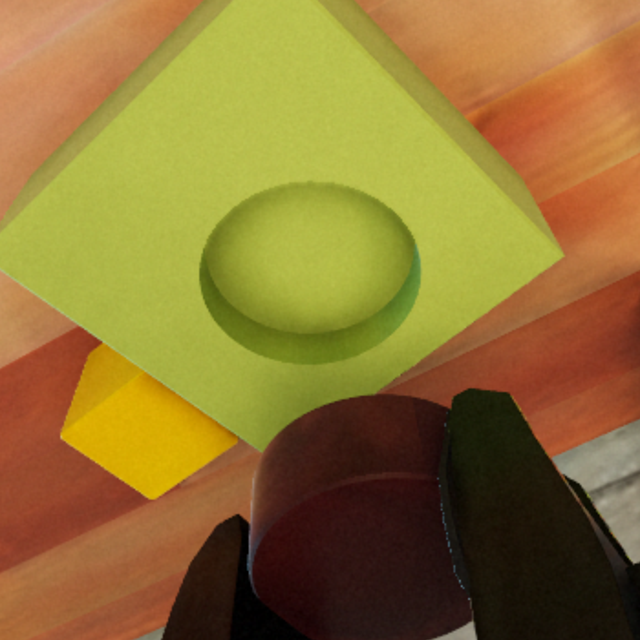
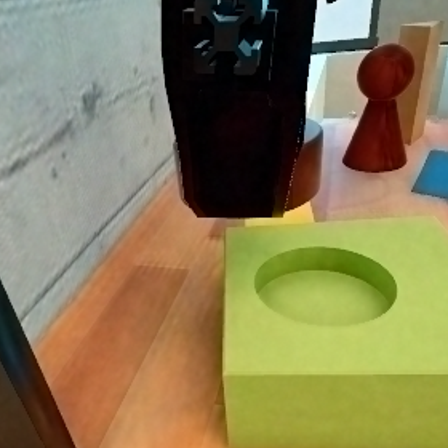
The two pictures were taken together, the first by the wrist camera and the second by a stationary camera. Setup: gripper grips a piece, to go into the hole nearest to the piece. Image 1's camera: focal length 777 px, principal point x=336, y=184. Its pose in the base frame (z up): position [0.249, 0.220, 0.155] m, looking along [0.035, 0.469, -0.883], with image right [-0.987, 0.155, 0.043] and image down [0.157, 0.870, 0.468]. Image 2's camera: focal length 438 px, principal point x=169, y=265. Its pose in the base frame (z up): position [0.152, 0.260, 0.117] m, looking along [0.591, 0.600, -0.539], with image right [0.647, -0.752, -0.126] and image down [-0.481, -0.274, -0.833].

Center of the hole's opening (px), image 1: x=311, y=279
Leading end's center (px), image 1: x=374, y=481
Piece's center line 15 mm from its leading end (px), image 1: x=383, y=562
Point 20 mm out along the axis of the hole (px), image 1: x=312, y=348
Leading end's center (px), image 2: x=247, y=188
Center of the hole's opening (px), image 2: x=322, y=281
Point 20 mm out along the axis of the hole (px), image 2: x=326, y=225
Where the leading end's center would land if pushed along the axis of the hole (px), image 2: x=250, y=272
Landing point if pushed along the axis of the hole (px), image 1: x=361, y=361
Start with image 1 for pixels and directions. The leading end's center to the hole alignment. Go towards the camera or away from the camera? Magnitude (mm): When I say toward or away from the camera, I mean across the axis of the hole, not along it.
Towards, 21.1 mm
